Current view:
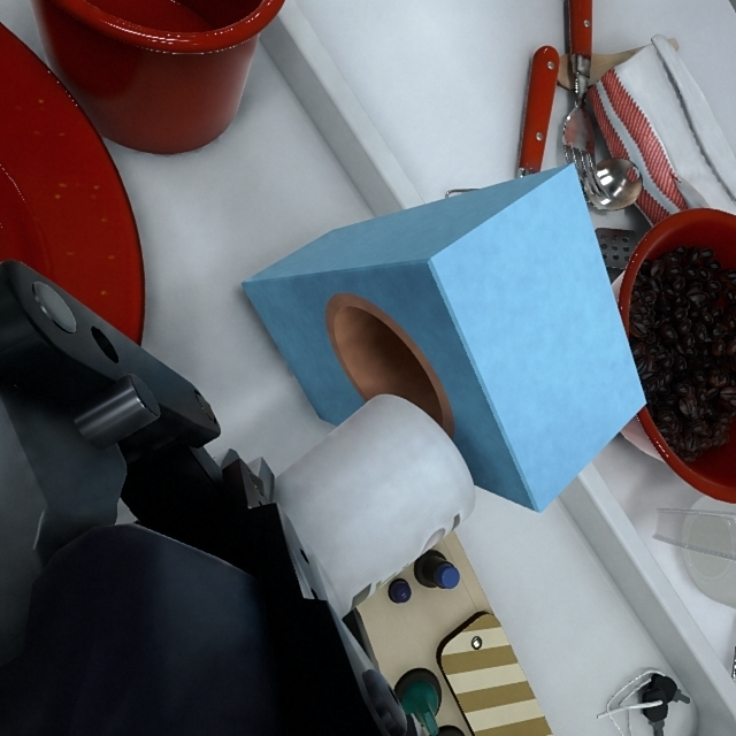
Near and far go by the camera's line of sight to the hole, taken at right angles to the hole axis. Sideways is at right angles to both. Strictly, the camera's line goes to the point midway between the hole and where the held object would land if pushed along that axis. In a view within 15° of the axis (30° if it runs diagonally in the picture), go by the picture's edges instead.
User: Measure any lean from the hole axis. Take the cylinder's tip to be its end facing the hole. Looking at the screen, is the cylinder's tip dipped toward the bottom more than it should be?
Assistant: Yes
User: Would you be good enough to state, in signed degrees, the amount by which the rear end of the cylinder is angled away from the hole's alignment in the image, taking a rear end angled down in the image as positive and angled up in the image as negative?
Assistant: -2.1°
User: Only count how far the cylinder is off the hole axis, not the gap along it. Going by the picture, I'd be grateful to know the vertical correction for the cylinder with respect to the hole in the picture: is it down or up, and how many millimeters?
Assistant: Up, 25.7 mm
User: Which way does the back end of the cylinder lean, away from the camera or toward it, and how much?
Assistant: Toward the camera, 6.7 degrees.
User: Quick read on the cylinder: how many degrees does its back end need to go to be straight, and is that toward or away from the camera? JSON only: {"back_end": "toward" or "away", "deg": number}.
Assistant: {"back_end": "away", "deg": 6.7}
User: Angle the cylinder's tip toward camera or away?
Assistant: toward
